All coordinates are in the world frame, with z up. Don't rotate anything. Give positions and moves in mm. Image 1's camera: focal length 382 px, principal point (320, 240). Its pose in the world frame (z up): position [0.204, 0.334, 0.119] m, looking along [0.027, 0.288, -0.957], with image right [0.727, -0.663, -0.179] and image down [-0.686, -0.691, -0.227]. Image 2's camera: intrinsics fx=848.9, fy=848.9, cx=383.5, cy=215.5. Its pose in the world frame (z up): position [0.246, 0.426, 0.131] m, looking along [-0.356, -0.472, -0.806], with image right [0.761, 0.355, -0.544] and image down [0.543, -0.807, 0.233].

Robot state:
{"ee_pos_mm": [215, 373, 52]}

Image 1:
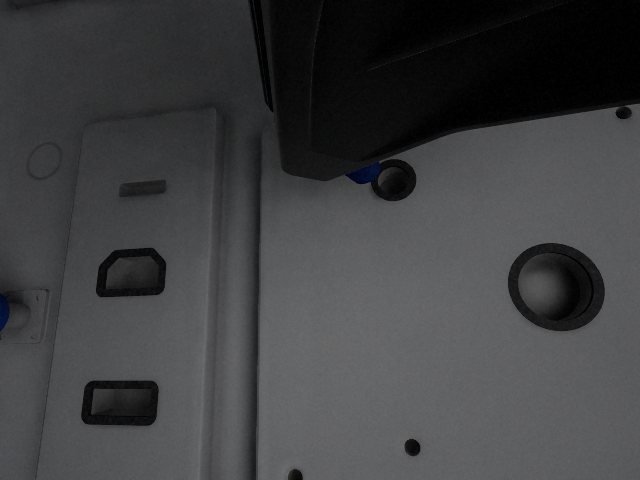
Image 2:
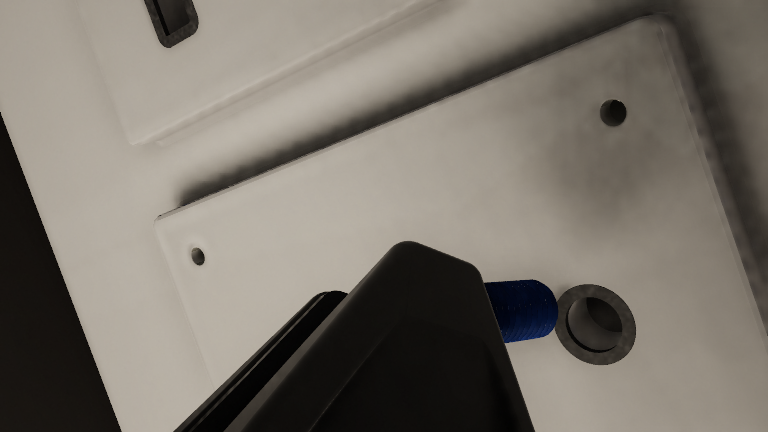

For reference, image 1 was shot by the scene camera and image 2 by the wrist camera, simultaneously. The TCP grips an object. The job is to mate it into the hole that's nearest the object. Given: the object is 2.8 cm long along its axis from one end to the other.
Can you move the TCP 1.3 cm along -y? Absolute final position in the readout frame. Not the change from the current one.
[215, 360, 52]

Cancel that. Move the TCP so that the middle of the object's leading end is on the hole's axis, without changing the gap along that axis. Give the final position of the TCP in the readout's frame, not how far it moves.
[222, 369, 52]
